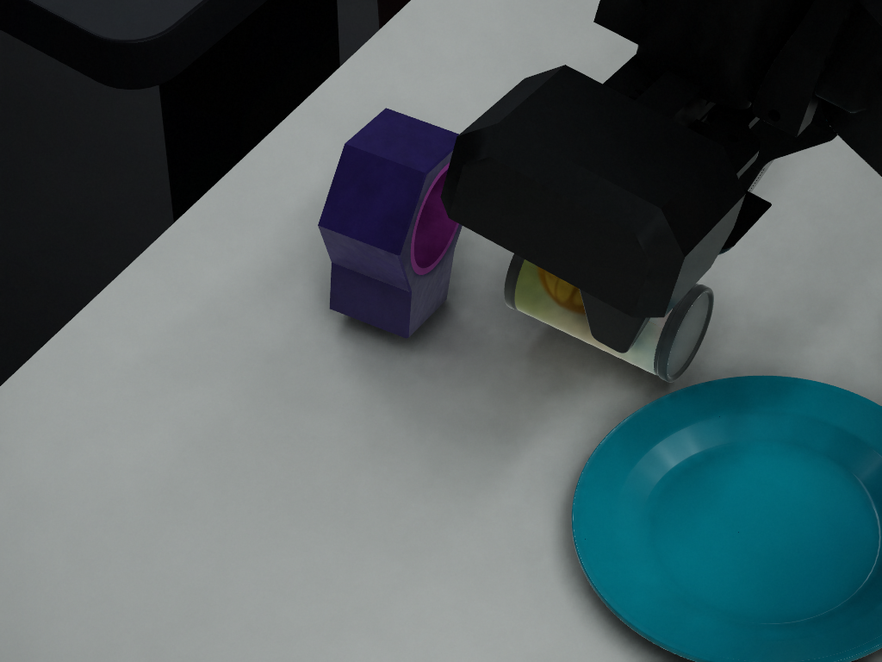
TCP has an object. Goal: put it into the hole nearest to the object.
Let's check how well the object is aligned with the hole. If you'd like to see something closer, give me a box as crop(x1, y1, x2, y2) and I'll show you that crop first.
crop(330, 90, 720, 480)
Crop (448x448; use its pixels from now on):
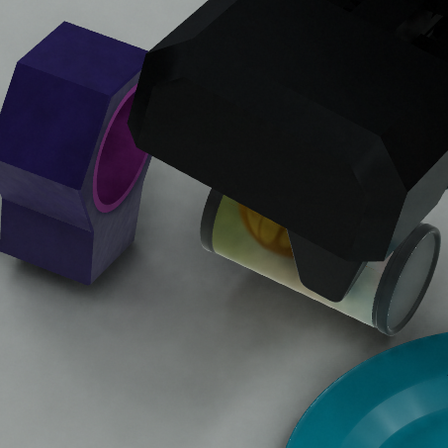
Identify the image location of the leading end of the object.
(228, 196)
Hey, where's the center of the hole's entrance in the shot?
(126, 146)
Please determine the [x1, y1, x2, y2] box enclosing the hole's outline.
[96, 88, 154, 204]
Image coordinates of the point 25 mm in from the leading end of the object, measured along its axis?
(318, 236)
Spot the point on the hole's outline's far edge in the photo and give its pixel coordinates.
(145, 154)
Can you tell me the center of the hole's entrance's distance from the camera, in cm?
76.9 cm
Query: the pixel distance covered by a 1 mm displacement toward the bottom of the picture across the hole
4.2
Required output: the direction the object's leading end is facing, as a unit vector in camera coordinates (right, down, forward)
[-0.85, -0.39, 0.35]
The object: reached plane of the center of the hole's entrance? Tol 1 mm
no
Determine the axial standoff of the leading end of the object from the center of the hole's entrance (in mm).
22.9
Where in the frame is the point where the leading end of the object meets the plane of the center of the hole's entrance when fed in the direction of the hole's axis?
(144, 165)
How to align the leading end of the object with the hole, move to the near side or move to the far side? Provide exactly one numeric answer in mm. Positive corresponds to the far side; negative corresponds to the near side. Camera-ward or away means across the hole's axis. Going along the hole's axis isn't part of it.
-16.8
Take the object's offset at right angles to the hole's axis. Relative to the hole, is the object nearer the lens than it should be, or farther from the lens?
Farther
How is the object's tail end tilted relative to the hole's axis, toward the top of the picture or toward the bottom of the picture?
down
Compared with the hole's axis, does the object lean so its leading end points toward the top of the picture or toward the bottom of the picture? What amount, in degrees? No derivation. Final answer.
3° up
